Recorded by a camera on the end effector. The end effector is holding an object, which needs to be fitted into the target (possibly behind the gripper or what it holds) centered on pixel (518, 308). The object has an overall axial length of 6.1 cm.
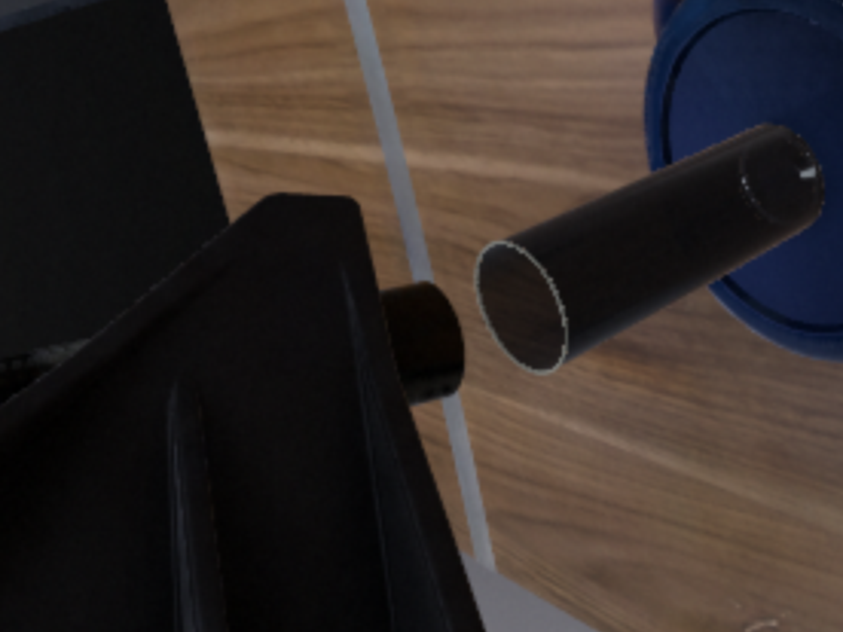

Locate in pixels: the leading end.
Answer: x=437, y=338

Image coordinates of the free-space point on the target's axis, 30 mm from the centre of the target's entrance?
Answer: x=326, y=400

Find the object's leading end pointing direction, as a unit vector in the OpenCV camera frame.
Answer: [0.93, -0.18, 0.31]

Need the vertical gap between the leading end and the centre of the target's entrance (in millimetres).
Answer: 9.5

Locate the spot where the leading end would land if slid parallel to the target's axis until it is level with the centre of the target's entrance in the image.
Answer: x=492, y=312

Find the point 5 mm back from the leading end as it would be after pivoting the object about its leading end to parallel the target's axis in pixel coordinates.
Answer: x=406, y=352

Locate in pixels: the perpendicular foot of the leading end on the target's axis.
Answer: x=461, y=336

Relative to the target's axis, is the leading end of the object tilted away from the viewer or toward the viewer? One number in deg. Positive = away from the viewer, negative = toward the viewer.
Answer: -1

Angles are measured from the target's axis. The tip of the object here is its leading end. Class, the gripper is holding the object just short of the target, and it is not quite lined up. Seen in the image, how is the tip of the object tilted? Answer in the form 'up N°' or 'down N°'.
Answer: down 11°

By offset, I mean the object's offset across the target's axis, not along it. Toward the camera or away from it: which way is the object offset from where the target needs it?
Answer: Away
